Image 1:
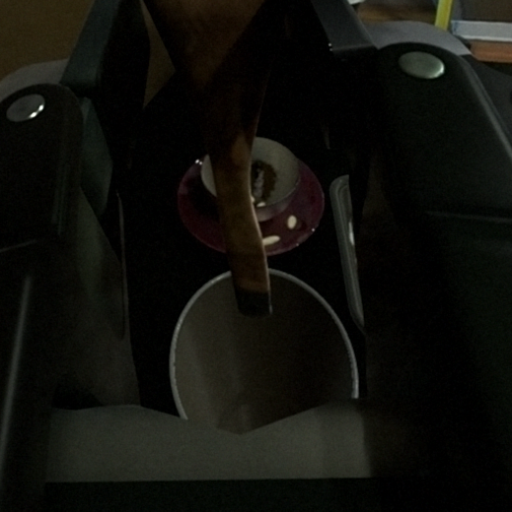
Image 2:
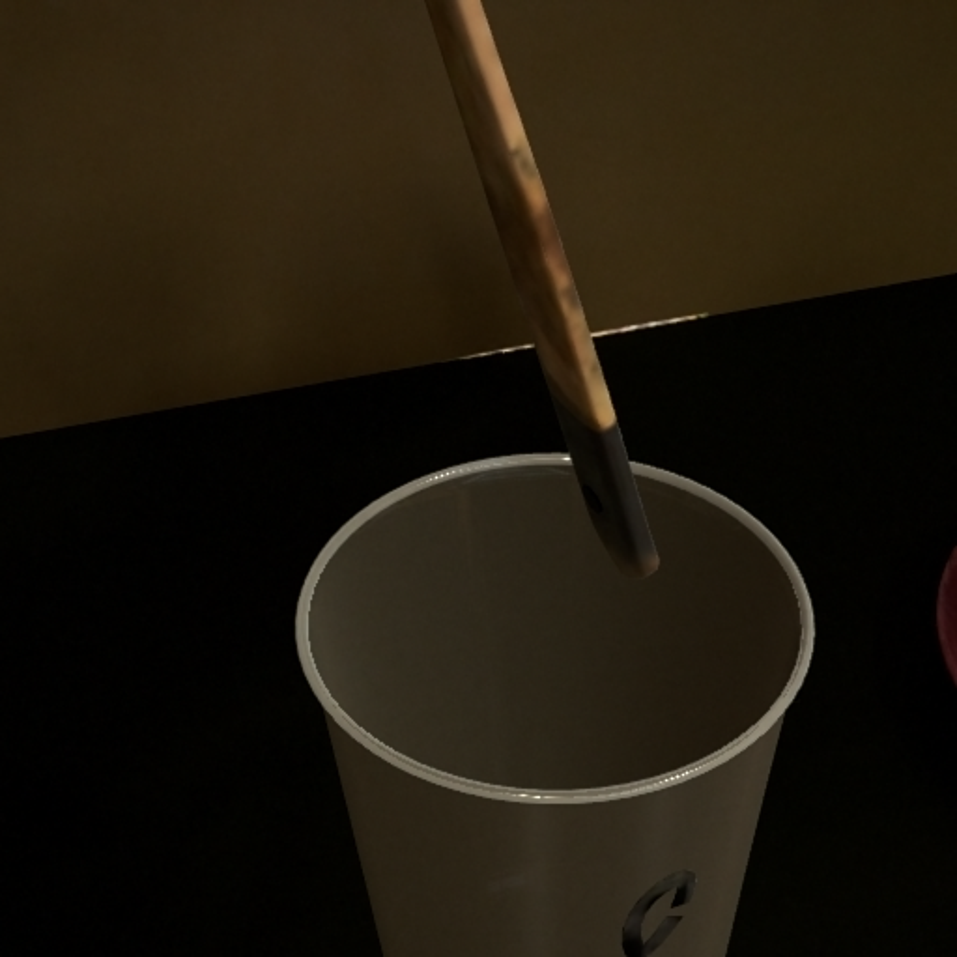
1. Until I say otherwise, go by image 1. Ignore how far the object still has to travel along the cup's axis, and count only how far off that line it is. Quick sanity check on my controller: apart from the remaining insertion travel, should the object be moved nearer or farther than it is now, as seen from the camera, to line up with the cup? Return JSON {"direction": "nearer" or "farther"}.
{"direction": "nearer"}
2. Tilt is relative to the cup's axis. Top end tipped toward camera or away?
toward
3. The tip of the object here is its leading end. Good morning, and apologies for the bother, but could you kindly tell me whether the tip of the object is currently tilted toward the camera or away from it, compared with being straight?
Away
